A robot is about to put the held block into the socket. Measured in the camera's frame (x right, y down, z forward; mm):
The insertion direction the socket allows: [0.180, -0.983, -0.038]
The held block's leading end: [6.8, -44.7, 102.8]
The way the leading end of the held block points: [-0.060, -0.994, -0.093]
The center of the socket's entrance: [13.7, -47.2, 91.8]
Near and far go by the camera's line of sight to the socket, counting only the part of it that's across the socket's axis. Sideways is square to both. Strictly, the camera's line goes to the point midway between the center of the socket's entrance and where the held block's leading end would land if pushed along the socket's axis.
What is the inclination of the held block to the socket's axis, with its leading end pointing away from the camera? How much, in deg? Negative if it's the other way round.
-4

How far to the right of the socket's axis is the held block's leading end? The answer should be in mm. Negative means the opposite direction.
-6.6

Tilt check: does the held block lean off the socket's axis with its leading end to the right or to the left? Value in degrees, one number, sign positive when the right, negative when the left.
-14

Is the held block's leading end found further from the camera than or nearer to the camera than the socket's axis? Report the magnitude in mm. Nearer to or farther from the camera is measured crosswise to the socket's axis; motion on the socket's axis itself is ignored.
10.7 mm further
